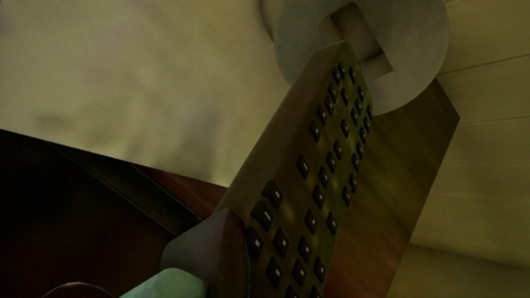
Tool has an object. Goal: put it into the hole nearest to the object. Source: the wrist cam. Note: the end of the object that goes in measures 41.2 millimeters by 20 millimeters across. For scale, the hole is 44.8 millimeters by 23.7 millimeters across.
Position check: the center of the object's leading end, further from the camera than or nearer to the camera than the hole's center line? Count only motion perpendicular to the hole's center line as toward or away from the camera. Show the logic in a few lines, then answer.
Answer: Leading end at [345, 76], hole at [354, 47]
Gap along the axis ≈ 23.3 mm
Pushed straight in, it lands at [350, 56]
Its miss has a component of 9.6 px further from the camera
Scale that way ≈ 1.75 px/mm
Offset = 9.6 / 1.75 = 5.5 mm
Final answer: further
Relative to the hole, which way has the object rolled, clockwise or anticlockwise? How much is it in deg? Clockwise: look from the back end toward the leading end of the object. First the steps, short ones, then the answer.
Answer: Across its leading end, its midline runs from [329, 80] to [362, 71]
Matched to the hole, that would run from [331, 83] to [361, 69]
So it's rolled about 9° clockwise
Final answer: 9° clockwise
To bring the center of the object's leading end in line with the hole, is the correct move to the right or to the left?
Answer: right
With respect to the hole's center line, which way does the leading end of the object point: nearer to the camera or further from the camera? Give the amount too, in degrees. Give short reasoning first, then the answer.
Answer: If it were straight, the object would be seen about 28° from end-on
It's seen about 31° from end-on
Its back end leans 31 - 28 = 3° further from the camera, so its leading end points nearer to the camera
Final answer: 3° nearer
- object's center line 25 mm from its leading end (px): [334, 103]
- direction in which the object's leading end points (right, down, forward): [0.37, -0.63, 0.68]
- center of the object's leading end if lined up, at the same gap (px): [349, 67]
